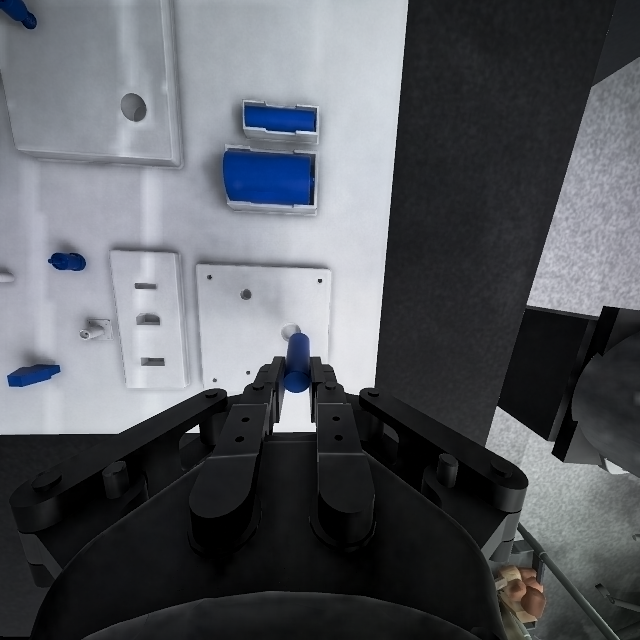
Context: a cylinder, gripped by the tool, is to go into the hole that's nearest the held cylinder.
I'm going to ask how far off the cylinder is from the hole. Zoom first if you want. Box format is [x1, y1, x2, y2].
[250, 290, 360, 400]
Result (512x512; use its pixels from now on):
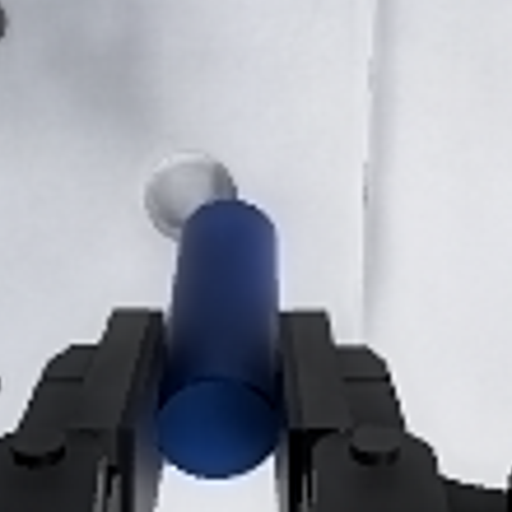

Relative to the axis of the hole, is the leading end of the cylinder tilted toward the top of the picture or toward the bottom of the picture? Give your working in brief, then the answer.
Leading end at [229, 241]
30 mm back along its center line: [222, 344]
If it were straight, that would be at [225, 304]
The difference has a component of 42.4 px toward the bottom of the picture
At about 6.82 px/mm, that's 42.4 / 6.82 = 6.2 mm
Its back end leans asin(6.2 / 30) = 12° that way, so its leading end points toward the top of the picture
Answer: Up
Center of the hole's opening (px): [190, 198]
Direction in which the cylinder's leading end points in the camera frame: [-0.05, -0.40, 0.92]
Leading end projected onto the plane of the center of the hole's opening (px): [231, 198]
